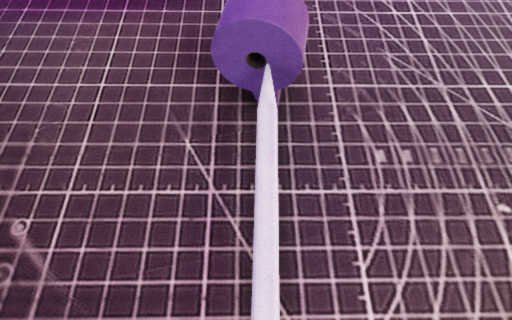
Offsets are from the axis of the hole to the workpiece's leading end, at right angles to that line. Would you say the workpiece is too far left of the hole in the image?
No

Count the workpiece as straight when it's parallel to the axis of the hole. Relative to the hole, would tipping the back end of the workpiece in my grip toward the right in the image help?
No
